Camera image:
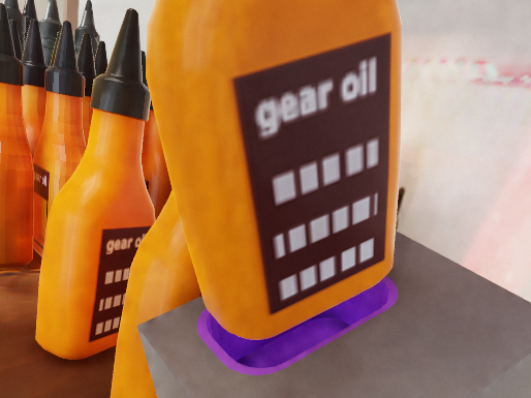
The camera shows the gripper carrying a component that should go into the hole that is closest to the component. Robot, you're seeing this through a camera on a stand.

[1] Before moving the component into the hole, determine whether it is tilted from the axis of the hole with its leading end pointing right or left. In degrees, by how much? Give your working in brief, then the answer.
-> Leading end at (300,289)
50 mm back along its center line: (283,122)
If it were straight, that would be at (302,122)
The difference has a component of 19.7 px left
At about 4.24 px/mm, that's 19.7 / 4.24 = 4.6 mm
Its back end leans asin(4.6 / 50) = 5° that way, so its leading end points right
Answer: 5° right

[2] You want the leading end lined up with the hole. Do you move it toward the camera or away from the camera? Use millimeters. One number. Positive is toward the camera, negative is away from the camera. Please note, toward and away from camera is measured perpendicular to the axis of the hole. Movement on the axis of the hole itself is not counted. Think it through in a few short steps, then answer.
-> Leading end at (300,289), hole at (299,305)
Gap along the axis ≈ 6.8 mm
Pushed straight in, it lands at (299,306)
Its miss has a component of 0.9 px toward the camera
Scale that way ≈ 2.08 px/mm
Offset = 0.9 / 2.08 = 0.4 mm
Answer: -0.4

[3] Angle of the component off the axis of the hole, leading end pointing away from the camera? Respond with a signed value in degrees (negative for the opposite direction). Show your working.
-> If it were straight, the component would be seen about 51° from end-on
It's seen about 53° from end-on
Its back end leans 53 - 51 = 2° away from the camera, so its leading end points toward the camera
Answer: -2

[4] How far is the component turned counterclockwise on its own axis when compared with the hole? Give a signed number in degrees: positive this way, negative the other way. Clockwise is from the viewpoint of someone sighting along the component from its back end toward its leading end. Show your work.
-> Across its leading end, its midline runs from (223,326) to (368,256)
Matched to the hole, that would run from (226,329) to (364,253)
So it's rolled about 4° clockwise
Answer: -4

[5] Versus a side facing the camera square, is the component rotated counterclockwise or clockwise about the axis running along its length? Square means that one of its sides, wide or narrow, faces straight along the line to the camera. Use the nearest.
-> Counterclockwise

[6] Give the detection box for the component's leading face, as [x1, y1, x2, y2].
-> [213, 246, 384, 342]

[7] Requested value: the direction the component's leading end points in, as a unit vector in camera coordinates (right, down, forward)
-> [0.14, 0.78, 0.60]

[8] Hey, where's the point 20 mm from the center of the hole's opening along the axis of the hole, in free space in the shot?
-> (300,252)
